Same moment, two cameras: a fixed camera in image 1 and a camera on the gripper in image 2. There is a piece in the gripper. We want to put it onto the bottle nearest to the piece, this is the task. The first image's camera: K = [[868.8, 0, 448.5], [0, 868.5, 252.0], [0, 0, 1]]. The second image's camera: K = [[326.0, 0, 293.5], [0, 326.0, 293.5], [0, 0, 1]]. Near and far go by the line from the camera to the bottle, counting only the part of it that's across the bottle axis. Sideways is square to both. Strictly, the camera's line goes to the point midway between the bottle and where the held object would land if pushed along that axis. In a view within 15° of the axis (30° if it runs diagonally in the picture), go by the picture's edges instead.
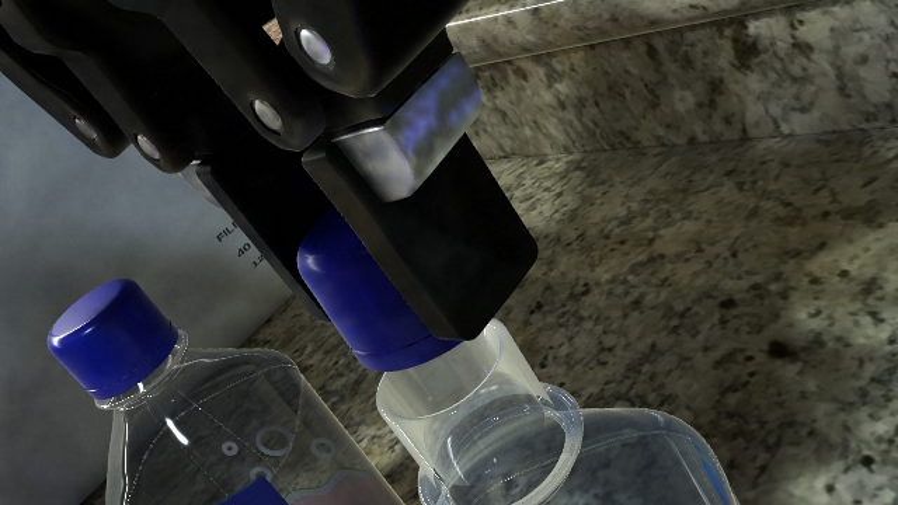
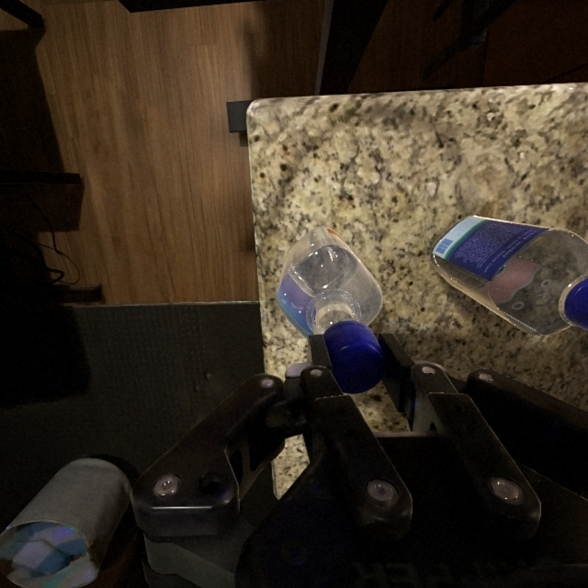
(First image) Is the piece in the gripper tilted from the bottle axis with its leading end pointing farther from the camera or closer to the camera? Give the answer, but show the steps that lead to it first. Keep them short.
If it were straight, the piece would be seen about 60° from end-on
It's seen about 64° from end-on
Its back end leans 64 - 60 = 4° farther from the camera, so its leading end points closer to the camera
So: Closer
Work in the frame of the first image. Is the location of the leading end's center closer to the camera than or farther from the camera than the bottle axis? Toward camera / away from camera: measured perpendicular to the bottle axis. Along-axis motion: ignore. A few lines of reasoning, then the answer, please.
The first image: leading end at [433, 311], bottle at [441, 367]
The second image: leading end at [347, 346], bottle at [336, 329]
Let g be the gap along the axis, d the offset away from the first image's camera, and s the offset to the right in the first image
s ≈ 4.2 mm
In the first image it looks 8.6 mm out along the axis: 0.84 g + 0.54 d - 0.01 s = 8.6
In the second image it looks 3.3 mm across the axis (right is positive): 0.75 d - 0.67 s = 3.3
Solving: g = 5.0 mm, d = 8.2 mm
So: Farther
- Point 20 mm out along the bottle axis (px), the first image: [380, 278]
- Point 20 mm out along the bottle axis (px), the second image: [340, 346]
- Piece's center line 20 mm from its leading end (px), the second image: [354, 367]
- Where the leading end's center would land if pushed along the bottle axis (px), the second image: [346, 342]
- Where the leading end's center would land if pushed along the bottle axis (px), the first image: [447, 332]
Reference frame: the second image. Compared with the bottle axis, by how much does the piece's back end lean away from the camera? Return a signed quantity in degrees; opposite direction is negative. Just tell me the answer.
3
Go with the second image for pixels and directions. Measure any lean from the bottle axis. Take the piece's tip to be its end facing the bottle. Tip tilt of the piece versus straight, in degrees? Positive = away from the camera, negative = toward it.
-3°
